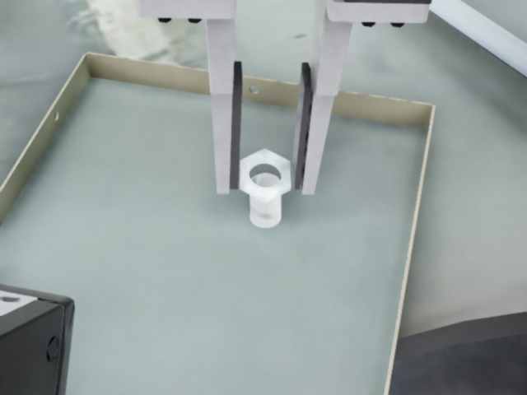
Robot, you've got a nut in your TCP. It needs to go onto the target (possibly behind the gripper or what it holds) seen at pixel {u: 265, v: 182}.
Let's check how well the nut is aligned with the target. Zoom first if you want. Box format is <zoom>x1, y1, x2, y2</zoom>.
<zoom>200, 130, 300, 230</zoom>
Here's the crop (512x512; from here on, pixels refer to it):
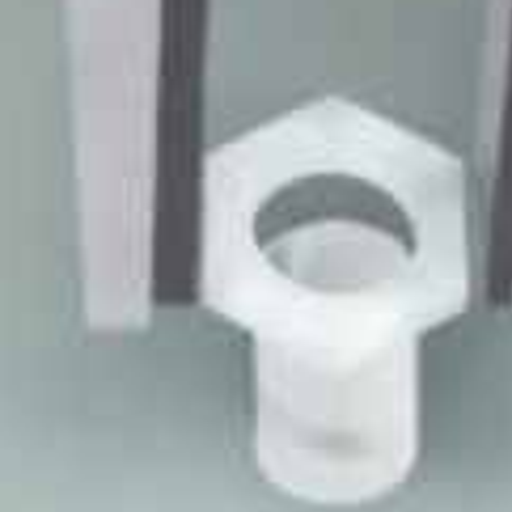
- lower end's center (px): [332, 245]
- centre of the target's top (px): [334, 272]
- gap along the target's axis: 3.2 mm
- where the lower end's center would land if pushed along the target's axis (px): [333, 278]
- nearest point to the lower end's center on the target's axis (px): [334, 239]

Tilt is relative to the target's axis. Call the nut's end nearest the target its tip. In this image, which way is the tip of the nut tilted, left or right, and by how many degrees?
Left, 5 degrees

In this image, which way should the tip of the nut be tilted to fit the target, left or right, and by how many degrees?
Right, 5 degrees

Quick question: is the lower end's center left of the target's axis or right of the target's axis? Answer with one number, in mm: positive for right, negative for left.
-0.1

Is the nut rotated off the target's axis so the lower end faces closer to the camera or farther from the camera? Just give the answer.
farther

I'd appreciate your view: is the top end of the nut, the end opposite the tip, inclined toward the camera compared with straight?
Yes
